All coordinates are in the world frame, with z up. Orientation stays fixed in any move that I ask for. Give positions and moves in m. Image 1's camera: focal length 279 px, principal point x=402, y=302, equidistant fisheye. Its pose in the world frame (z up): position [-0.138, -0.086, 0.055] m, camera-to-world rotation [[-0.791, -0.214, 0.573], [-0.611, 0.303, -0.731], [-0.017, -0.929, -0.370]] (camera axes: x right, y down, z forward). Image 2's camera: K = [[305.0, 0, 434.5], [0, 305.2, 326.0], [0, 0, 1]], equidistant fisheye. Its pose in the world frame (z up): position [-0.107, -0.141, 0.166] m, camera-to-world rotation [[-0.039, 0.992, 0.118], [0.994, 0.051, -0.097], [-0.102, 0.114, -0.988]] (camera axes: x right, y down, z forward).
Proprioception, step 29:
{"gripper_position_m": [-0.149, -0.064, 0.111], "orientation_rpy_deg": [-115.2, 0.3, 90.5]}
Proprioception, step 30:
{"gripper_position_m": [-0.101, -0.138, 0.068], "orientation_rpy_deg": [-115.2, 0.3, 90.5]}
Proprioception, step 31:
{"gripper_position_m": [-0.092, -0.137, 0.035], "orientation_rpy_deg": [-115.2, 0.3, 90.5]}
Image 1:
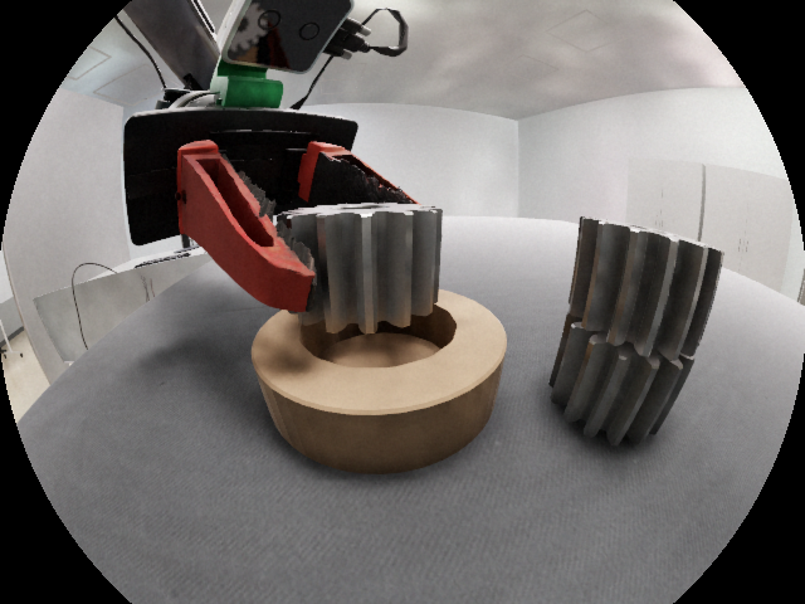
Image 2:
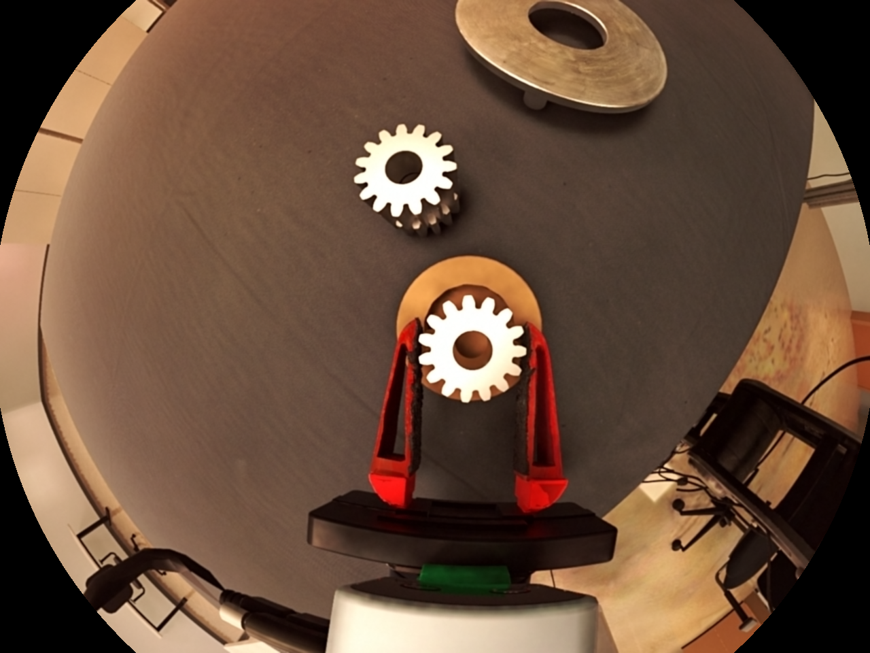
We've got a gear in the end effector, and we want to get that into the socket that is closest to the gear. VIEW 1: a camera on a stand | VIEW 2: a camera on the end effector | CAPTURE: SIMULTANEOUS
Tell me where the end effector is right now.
[-0.092, -0.137, 0.035]
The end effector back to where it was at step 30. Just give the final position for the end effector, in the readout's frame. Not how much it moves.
[-0.101, -0.138, 0.068]
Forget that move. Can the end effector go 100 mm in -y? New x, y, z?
[-0.092, -0.237, 0.035]
